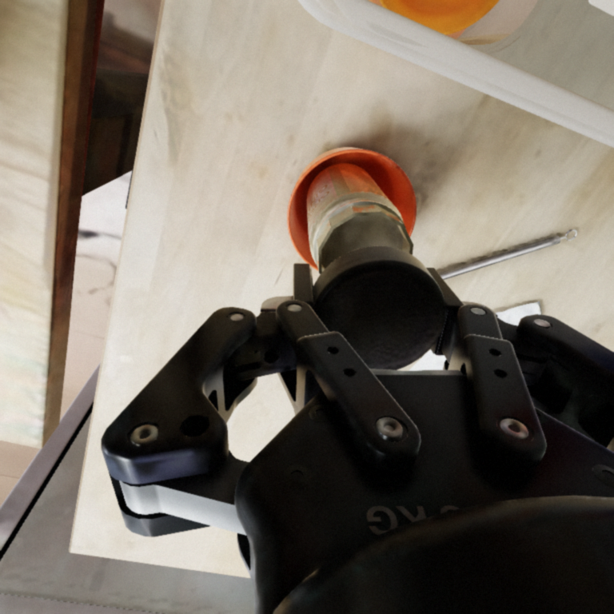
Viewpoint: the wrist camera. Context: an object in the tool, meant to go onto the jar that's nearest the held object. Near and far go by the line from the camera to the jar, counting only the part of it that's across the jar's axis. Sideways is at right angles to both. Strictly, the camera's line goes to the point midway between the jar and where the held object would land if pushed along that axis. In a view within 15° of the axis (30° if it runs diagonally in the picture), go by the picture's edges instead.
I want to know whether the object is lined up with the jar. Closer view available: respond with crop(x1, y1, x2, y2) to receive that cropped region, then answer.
crop(240, 130, 500, 390)
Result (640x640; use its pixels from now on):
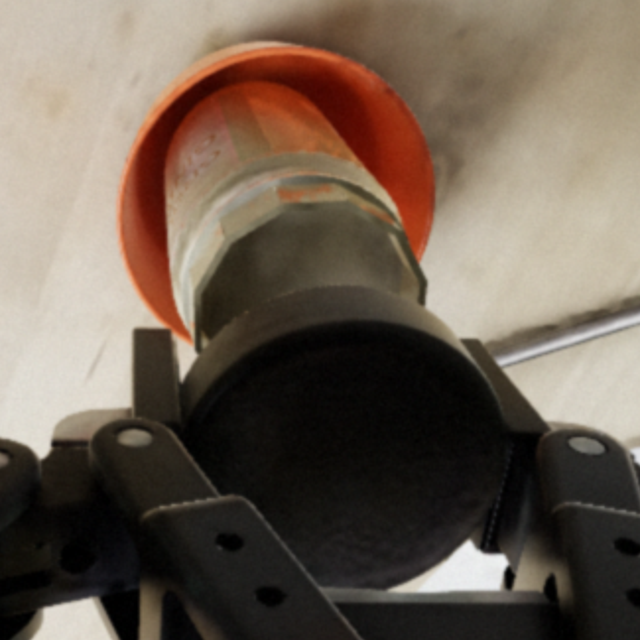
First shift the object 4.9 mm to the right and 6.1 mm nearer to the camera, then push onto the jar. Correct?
Yes. It's already straight, so go ahead.
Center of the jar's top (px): (309, 316)
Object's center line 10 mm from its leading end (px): (335, 459)
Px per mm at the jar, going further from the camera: 5.0
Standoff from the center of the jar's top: 26.9 mm
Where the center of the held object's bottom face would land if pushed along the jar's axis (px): (296, 354)
